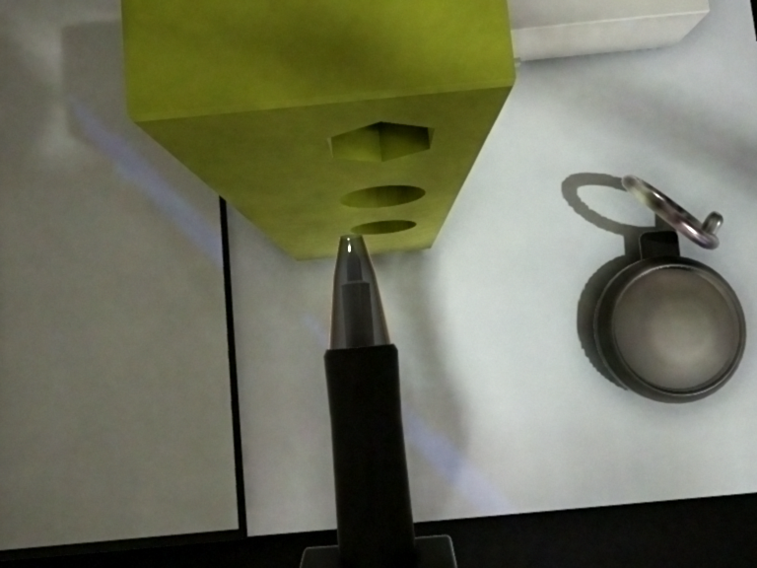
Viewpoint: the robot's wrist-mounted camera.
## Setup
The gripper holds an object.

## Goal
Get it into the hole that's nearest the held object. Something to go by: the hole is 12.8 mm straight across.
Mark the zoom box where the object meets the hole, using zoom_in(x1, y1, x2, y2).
zoom_in(140, 108, 600, 568)
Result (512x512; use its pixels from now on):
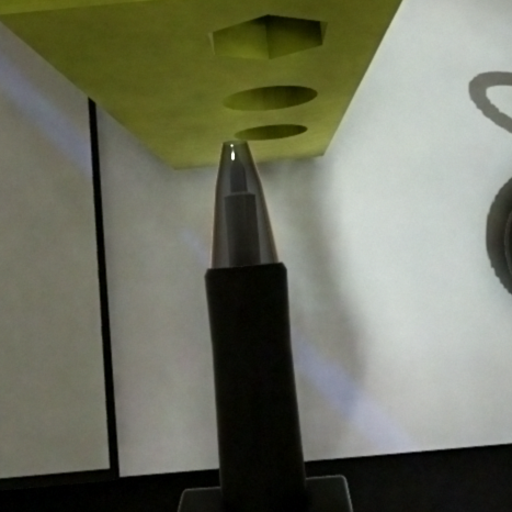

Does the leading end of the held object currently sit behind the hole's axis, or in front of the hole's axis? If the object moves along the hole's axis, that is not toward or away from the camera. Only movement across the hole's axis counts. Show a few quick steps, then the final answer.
Leading end at x=235, y=142, hole at x=269, y=99
Gap along the axis ≈ 4.8 mm
Pushed straight in, it lands at x=232, y=108
Its miss has a component of 6.1 px away from the viewer
Scale that way ≈ 1.76 px/mm
Offset = 6.1 / 1.76 = 3.5 mm
Answer: Behind

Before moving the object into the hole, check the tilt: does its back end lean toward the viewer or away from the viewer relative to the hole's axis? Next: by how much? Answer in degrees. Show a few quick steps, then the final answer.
Leading end at x=235, y=142
30 mm back along its center line: x=253, y=363
If it were straight, that would be at x=254, y=363
The difference has a component of 0.2 px away from the viewer
At about 1.28 px/mm, that's 0.2 / 1.28 = 0.2 mm
Its back end leans asin(0.2 / 30) = 0° that way
Answer: 0°

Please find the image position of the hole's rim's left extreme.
x=221, y=103

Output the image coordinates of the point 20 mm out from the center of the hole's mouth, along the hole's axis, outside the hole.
x=284, y=248

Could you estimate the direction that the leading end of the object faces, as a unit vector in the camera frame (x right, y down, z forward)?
[-0.09, -0.99, 0.09]

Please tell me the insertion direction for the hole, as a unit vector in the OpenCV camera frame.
[-0.09, -0.99, 0.09]

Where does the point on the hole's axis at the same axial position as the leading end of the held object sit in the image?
x=273, y=134

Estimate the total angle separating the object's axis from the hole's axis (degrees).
1

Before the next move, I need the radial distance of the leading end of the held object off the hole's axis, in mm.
6.3
